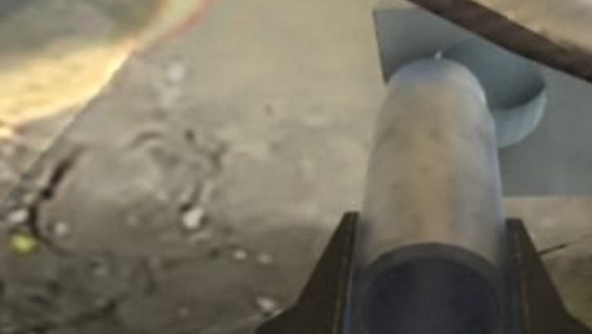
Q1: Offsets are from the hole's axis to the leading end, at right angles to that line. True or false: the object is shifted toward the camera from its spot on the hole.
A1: False

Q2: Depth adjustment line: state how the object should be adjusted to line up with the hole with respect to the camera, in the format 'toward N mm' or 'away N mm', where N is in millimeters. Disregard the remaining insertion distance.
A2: toward 6.0 mm

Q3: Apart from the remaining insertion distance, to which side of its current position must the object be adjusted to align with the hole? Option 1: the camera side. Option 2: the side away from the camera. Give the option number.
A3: 1

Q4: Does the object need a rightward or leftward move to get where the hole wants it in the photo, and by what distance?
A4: Rightward, 9.7 mm

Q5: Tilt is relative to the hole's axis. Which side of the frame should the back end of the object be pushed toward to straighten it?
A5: Left
